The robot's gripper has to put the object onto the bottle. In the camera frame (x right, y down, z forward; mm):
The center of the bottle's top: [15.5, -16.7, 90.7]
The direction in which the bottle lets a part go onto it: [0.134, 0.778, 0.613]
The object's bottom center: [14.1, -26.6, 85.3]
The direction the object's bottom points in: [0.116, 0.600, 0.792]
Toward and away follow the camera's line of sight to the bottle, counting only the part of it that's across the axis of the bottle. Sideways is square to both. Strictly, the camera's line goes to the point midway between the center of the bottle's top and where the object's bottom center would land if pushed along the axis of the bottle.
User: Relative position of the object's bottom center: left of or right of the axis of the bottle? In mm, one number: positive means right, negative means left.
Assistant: -0.1

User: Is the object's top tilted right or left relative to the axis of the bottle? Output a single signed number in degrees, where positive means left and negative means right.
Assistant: -2.5

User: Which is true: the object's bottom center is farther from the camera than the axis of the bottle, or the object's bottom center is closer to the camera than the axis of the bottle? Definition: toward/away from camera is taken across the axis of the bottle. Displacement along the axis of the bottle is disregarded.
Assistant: Farther

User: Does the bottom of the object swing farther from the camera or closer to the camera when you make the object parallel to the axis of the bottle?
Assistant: Closer
